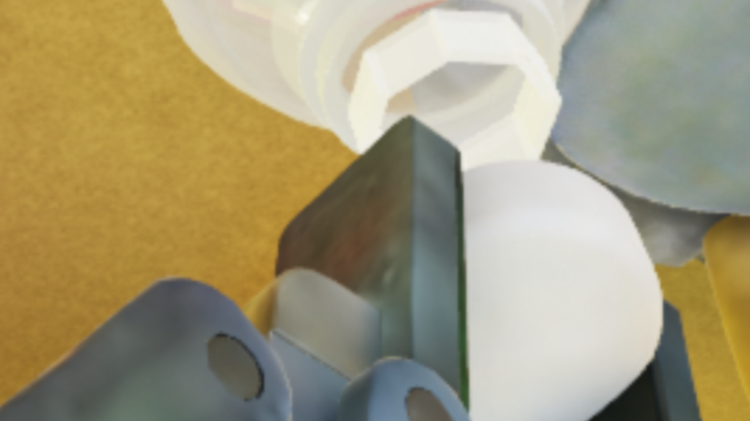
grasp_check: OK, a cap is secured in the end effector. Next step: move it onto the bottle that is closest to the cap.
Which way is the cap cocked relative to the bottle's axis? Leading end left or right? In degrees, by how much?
0°
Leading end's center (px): x=506, y=276

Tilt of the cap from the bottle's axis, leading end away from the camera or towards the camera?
Away

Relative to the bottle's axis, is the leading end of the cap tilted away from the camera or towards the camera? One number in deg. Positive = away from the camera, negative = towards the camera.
15
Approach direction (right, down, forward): [-0.16, -0.65, 0.74]
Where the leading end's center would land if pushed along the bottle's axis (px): x=461, y=153

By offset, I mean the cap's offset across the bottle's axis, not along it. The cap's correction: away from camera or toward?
Toward the camera.

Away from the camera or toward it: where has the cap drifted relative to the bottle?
Away from it
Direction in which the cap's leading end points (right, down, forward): [-0.07, -0.45, 0.89]
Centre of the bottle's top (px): x=460, y=127
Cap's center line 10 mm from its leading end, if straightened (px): x=533, y=350
